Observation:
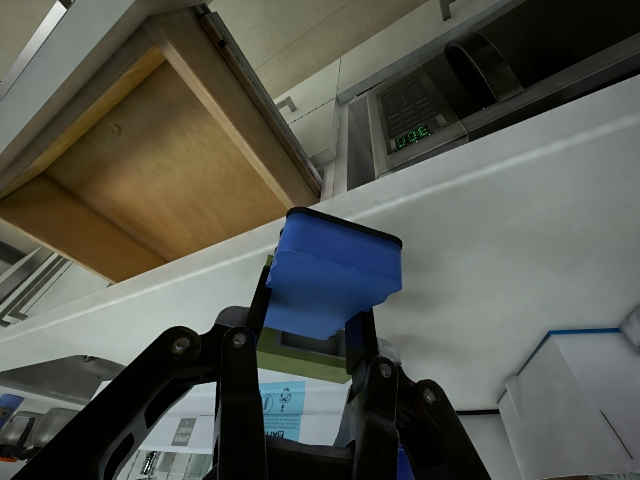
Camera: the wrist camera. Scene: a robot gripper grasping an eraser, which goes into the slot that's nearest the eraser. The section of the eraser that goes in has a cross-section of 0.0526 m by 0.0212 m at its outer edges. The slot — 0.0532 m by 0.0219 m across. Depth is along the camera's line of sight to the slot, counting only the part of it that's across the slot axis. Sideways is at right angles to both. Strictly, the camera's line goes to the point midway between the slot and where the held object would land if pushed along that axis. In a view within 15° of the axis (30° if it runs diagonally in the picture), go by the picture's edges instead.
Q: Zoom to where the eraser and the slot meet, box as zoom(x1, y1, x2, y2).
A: zoom(160, 140, 460, 440)
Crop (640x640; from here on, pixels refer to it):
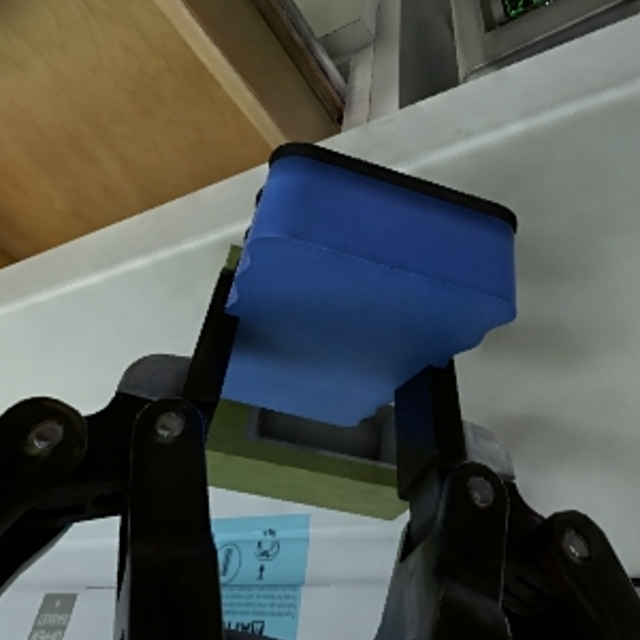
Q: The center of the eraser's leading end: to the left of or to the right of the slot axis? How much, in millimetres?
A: Left, 21 mm
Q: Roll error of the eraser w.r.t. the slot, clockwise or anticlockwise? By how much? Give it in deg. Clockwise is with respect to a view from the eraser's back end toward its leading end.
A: Clockwise, 1°
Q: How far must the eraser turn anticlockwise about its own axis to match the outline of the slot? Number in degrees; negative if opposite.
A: 1
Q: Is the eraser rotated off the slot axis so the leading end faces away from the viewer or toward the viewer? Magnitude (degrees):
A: Away, 8°
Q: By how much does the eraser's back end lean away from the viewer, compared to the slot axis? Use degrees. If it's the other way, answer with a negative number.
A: -8
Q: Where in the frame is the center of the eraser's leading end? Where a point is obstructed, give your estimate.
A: [284, 379]
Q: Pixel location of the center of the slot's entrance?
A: [330, 420]
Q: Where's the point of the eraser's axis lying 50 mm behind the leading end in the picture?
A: [323, 327]
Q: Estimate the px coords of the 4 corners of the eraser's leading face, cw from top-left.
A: [225, 333], [353, 366], [344, 427], [207, 394]
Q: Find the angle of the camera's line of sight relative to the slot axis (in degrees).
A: 27°
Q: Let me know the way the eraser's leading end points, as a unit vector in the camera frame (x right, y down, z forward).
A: [-0.29, 0.52, 0.81]
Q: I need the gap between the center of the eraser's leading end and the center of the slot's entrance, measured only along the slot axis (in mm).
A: 19 mm
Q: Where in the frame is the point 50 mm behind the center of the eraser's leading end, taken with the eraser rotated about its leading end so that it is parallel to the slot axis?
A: [324, 300]
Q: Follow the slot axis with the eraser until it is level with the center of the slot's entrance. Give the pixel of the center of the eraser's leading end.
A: [273, 402]
